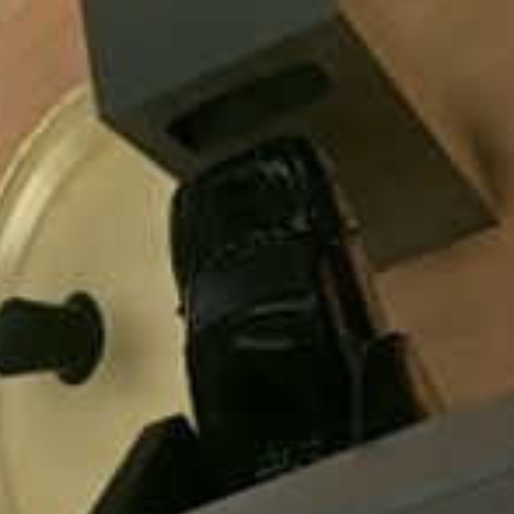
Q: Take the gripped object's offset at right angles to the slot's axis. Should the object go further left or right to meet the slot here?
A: right
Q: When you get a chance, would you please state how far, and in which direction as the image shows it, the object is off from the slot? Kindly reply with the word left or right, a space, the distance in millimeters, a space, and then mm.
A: left 3.4 mm
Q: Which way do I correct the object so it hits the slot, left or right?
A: right
